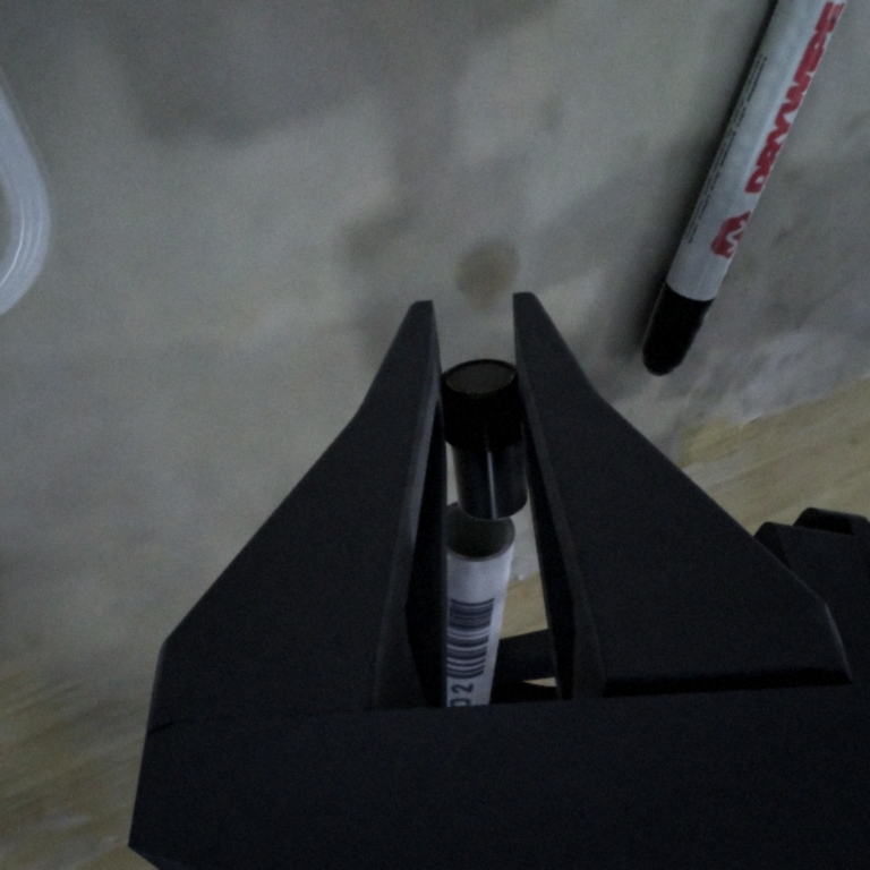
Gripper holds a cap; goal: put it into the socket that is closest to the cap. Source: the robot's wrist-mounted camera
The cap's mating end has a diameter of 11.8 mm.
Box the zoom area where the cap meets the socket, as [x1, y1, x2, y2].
[340, 380, 630, 670]
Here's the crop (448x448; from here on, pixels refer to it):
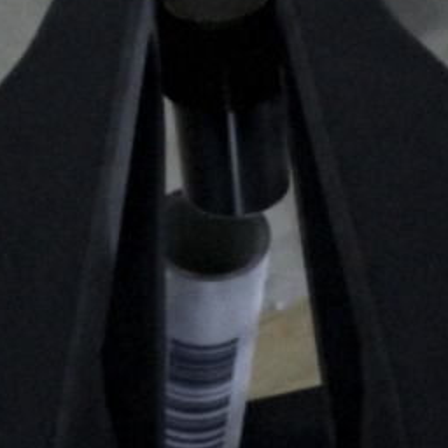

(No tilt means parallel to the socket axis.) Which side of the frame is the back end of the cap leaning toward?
Left

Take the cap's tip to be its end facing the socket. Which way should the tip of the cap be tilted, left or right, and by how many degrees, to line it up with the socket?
Left, 10.7 degrees

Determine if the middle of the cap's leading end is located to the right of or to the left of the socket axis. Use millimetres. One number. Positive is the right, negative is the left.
3

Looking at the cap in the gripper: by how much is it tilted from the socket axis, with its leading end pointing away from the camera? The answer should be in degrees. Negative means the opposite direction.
-10.7

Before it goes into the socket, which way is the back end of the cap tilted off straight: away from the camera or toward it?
The back end is tilted 10.7° away from the camera.

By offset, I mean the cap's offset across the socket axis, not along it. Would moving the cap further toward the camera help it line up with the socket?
Yes

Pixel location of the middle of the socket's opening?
(207, 231)

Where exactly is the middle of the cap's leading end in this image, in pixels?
(236, 187)

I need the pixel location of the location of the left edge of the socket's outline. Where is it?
(152, 224)

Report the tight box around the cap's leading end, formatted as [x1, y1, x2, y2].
[182, 157, 291, 220]

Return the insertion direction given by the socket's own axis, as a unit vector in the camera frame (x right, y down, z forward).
[-0.04, 0.73, 0.68]

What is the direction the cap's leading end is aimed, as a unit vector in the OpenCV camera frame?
[0.12, 0.85, 0.52]

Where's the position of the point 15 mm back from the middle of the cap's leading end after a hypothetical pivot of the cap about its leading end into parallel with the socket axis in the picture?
(249, 87)

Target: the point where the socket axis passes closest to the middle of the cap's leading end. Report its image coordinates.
(210, 200)

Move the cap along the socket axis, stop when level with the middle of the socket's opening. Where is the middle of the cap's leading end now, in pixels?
(232, 218)
